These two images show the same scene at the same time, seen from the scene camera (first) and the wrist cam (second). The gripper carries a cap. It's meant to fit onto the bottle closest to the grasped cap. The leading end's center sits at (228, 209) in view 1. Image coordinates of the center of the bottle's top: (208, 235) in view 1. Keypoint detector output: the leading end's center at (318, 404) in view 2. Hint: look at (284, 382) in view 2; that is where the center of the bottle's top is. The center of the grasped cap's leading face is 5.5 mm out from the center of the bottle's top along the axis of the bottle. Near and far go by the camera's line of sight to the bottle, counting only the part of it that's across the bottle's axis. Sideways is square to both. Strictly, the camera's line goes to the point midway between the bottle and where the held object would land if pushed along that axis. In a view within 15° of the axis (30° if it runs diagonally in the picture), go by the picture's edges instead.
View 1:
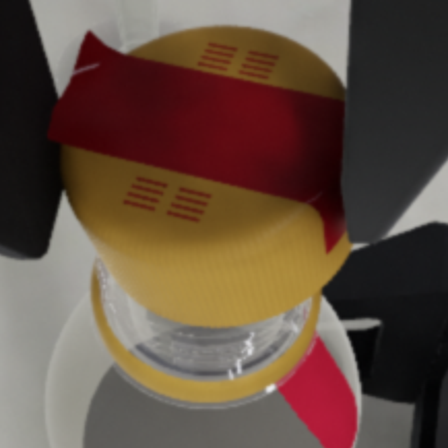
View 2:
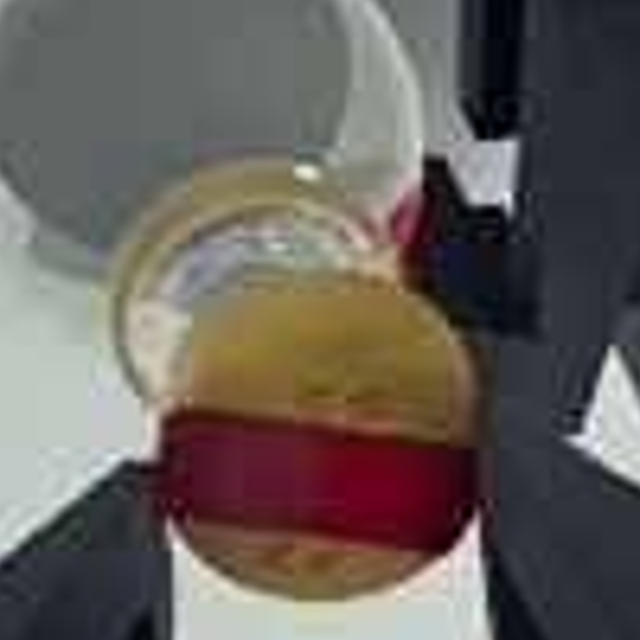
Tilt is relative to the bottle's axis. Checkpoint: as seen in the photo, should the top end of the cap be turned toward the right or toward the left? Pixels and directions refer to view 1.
right
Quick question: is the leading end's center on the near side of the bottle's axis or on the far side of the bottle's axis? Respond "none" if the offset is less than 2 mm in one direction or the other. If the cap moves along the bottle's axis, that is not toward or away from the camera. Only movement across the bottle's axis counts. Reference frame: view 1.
none
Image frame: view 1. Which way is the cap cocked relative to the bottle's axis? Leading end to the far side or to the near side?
near side
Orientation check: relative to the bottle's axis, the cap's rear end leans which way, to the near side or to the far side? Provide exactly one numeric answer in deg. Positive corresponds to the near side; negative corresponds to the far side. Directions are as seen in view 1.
-2
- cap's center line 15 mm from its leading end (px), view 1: (199, 110)
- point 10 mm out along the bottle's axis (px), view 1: (210, 183)
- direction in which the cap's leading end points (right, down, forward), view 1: [0.07, 0.40, 0.91]
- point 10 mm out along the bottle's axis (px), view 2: (307, 436)
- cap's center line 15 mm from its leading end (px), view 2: (319, 498)
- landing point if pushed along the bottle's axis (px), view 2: (305, 375)
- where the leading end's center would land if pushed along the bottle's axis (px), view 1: (227, 236)
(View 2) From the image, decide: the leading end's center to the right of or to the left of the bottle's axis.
right
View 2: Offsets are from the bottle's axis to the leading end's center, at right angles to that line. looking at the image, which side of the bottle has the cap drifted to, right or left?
right
